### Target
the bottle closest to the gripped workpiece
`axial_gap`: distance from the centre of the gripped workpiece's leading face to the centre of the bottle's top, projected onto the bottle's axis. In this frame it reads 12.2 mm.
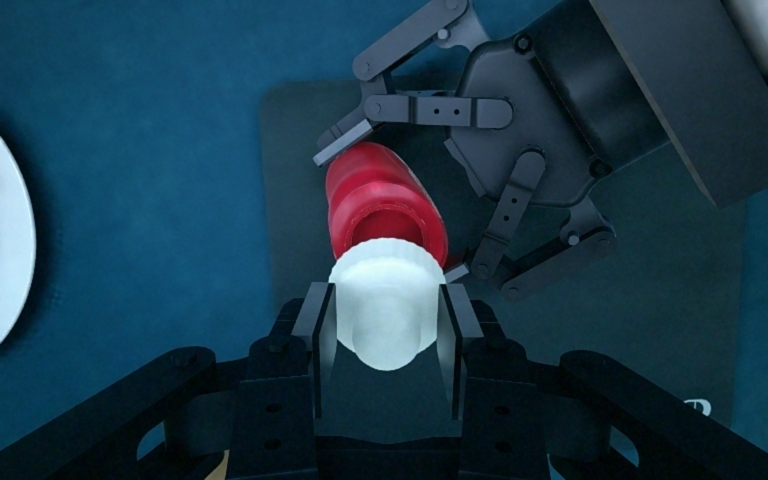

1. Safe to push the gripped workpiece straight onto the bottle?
Not yet. Tilt the gripped workpiece's back end 17° up in the image, pivoting on its leading end. Move the gripped workpiece 12.3 mm up in the image. Then push it straight on.
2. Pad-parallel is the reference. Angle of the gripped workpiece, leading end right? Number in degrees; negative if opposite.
0
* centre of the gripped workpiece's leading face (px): (387, 290)
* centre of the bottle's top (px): (387, 246)
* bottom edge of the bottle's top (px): (387, 289)
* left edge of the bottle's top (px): (343, 246)
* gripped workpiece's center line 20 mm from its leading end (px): (386, 326)
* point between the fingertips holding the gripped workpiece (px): (386, 322)
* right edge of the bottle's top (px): (431, 246)
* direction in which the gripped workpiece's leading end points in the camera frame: [0.01, -0.44, 0.90]
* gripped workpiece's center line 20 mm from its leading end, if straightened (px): (386, 307)
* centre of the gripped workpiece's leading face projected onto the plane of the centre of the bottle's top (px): (387, 281)
